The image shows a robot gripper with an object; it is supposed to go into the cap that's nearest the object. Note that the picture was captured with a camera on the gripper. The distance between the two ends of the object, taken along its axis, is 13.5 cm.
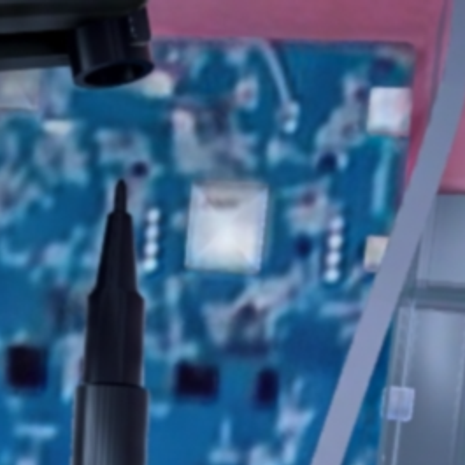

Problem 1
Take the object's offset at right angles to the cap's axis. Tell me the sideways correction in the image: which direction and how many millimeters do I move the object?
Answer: Right, 1 mm
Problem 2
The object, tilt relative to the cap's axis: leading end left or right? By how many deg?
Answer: right, 12 deg
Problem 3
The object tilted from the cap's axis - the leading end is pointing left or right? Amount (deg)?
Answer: right, 12 deg
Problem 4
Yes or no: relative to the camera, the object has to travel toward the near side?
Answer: No
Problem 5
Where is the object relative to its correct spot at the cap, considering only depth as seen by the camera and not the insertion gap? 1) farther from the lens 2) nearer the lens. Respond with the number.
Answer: 2
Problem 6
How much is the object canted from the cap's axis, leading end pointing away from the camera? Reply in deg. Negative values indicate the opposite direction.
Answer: 4
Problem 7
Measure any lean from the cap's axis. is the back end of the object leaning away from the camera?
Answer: no
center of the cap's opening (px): (113, 73)
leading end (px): (121, 179)
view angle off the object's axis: 74 deg
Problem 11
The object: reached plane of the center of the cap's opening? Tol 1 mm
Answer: no
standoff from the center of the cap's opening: 16 mm
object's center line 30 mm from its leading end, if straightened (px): (159, 415)
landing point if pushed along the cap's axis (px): (101, 53)
